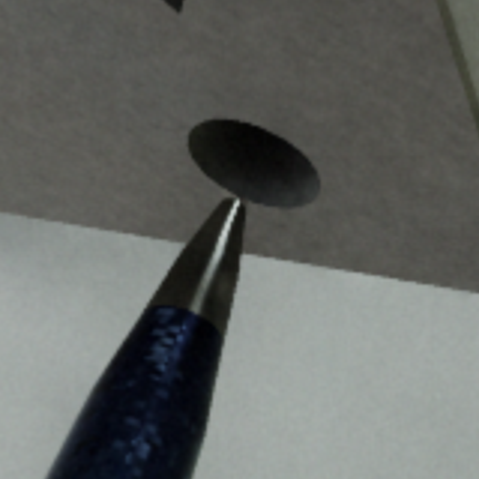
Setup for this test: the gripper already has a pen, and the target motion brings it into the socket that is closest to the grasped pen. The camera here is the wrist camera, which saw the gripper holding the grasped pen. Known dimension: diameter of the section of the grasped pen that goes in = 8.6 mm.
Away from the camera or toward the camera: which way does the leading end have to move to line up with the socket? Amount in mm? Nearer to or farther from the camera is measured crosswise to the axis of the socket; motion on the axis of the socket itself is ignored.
0.3 mm toward
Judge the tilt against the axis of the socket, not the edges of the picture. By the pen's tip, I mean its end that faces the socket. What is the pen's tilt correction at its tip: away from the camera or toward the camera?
The tip needs 7° toward the camera.
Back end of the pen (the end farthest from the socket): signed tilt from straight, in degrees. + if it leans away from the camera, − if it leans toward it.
-7°
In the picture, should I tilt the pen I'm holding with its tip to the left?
No
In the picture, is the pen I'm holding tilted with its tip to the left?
Yes
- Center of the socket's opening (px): (253,164)
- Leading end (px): (233,206)
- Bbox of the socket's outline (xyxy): [187, 119, 319, 208]
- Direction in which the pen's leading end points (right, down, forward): [0.38, -0.81, 0.45]
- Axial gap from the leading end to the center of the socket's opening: 4.5 mm
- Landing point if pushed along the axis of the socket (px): (253,166)
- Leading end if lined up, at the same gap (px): (233,204)
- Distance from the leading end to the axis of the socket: 0.3 mm
